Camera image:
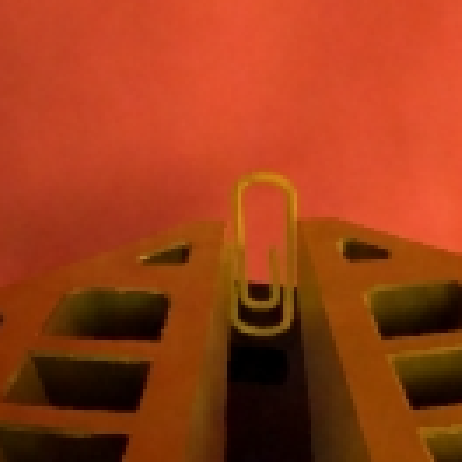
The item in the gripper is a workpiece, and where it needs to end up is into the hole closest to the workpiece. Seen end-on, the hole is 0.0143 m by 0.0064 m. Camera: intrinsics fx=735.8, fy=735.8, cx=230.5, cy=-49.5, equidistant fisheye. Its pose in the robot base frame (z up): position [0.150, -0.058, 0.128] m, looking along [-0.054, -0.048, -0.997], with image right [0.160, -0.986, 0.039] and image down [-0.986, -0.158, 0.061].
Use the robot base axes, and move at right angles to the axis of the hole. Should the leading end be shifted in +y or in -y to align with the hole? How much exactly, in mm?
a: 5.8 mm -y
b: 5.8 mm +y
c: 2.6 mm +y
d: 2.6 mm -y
c

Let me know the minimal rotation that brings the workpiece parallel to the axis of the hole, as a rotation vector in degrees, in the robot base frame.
[5, 0, -11]

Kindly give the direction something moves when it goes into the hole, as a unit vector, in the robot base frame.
[-0.91, 0.00, -0.41]

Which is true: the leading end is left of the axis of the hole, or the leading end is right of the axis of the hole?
right

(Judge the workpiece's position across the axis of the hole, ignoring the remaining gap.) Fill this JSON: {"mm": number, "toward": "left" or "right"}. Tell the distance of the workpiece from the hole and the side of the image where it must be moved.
{"mm": 1.3, "toward": "left"}

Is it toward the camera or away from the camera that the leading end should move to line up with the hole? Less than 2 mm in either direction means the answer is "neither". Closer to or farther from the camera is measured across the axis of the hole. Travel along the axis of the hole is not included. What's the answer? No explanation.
toward

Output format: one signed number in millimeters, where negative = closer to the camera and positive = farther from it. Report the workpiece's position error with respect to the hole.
5.0

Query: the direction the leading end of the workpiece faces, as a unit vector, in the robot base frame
[-0.89, -0.21, -0.41]

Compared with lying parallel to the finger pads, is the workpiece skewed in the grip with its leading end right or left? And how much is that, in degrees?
right, 1°

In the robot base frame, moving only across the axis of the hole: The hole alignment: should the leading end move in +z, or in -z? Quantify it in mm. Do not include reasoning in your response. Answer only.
+z, 4.0 mm

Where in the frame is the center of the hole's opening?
(241, 363)

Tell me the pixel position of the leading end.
(261, 333)

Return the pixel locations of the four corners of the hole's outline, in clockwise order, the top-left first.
(193, 339), (288, 349), (289, 385), (191, 376)

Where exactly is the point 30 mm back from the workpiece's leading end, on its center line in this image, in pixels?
(256, 201)

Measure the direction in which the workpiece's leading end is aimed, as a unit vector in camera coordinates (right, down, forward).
[0.05, 0.88, 0.47]

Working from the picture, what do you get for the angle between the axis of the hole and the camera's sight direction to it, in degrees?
31°

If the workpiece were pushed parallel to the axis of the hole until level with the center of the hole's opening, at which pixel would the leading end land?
(259, 340)

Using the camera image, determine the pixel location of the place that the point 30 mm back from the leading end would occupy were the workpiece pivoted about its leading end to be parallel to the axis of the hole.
(309, 203)
